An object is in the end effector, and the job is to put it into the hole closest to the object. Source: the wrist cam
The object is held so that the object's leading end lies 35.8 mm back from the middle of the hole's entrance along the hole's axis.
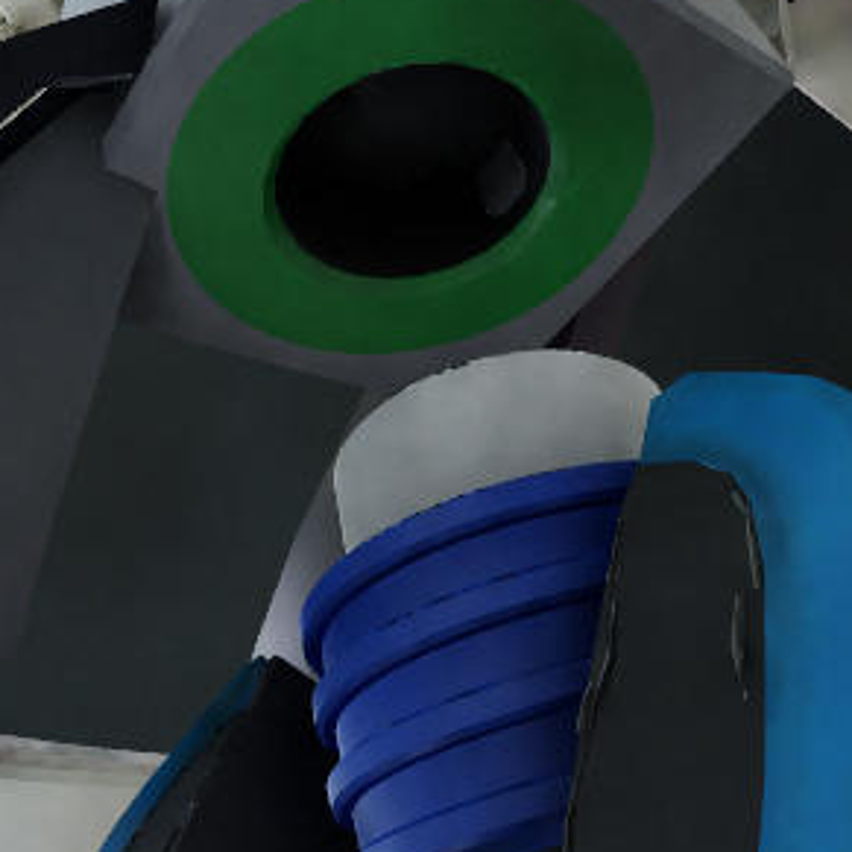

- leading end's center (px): (501, 450)
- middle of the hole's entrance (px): (417, 189)
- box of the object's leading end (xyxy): [333, 342, 662, 534]
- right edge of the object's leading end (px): (663, 402)
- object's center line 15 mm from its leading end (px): (542, 590)
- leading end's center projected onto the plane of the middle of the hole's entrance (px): (417, 202)
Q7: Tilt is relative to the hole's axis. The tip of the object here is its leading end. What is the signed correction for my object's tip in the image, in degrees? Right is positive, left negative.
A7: -3.3°
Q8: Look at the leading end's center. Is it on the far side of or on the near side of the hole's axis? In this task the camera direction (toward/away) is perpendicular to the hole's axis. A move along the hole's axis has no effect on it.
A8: far side
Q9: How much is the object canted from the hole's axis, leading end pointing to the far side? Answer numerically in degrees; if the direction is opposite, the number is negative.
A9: -0.7
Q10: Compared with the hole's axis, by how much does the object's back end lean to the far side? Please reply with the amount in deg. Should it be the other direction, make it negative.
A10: 0.7
